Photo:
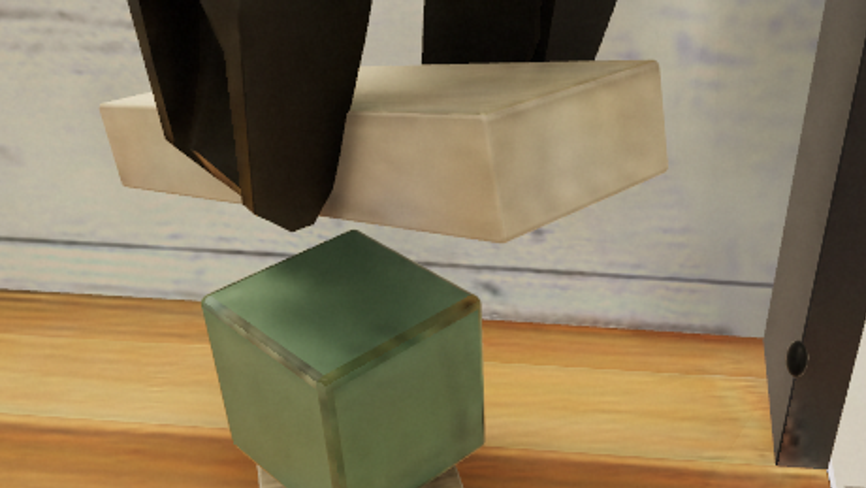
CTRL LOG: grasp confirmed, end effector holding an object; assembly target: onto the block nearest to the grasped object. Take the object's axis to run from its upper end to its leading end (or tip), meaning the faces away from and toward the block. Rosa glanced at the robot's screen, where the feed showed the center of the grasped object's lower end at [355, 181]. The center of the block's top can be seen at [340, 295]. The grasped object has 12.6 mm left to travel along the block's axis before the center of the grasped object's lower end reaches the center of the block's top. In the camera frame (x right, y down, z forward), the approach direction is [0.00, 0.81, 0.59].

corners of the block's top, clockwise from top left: [193, 295], [354, 222], [487, 295], [322, 387]
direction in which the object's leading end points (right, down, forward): [0.14, 0.92, 0.38]
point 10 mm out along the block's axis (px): [333, 234]
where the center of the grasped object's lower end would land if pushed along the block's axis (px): [363, 255]
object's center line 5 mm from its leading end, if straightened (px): [352, 149]

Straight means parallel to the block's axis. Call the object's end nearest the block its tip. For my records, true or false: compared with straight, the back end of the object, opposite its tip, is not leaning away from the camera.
False

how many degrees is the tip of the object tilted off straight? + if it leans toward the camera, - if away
+15°

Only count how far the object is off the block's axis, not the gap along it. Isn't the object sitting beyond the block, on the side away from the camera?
Yes

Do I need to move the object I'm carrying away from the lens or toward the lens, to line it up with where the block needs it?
I need to move it toward the lens.

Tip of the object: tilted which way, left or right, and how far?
5° to the right

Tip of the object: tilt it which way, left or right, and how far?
5° to the left
